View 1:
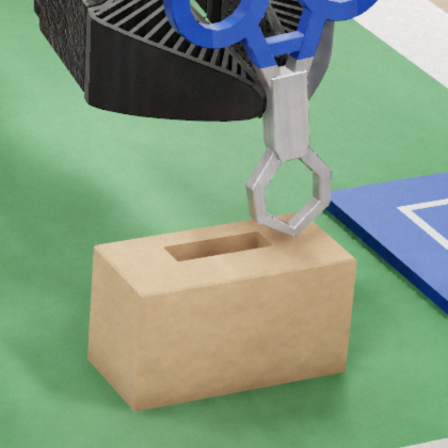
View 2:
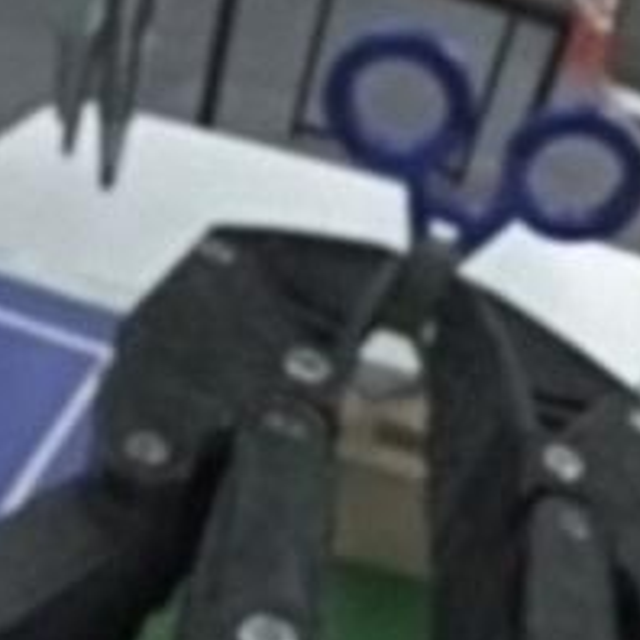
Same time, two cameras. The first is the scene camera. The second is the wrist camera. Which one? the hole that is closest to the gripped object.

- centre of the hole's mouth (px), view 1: [218, 246]
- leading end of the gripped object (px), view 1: [291, 234]
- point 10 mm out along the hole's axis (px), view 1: [220, 211]
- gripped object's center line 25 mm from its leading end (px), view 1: [287, 144]
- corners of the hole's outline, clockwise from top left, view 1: [162, 247], [257, 231], [273, 245], [177, 261]
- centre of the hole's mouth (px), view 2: [432, 446]
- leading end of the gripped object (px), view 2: [366, 395]
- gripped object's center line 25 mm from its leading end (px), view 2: [404, 317]
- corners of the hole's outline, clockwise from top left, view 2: [377, 417], [489, 449], [488, 474], [371, 443]
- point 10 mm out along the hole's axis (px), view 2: [445, 414]
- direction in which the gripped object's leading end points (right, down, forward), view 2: [-0.34, 0.73, 0.59]
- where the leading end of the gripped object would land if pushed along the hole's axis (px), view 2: [363, 407]
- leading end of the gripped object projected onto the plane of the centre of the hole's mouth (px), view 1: [290, 247]

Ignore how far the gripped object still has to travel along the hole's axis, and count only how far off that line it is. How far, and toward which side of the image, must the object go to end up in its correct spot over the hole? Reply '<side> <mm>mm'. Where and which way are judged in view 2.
right 18.0mm

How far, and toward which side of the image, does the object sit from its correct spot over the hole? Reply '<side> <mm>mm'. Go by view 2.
left 18.0mm

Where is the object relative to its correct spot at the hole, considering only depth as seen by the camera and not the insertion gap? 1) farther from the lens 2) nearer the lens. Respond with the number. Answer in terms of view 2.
1

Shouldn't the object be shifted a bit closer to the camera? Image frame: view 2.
Yes

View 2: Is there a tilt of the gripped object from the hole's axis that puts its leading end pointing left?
yes

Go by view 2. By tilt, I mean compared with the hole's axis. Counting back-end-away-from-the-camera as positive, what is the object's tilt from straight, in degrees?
-4.4 degrees

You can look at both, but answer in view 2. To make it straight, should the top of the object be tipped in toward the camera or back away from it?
It should be tipped 4.4 degrees back away from the camera.
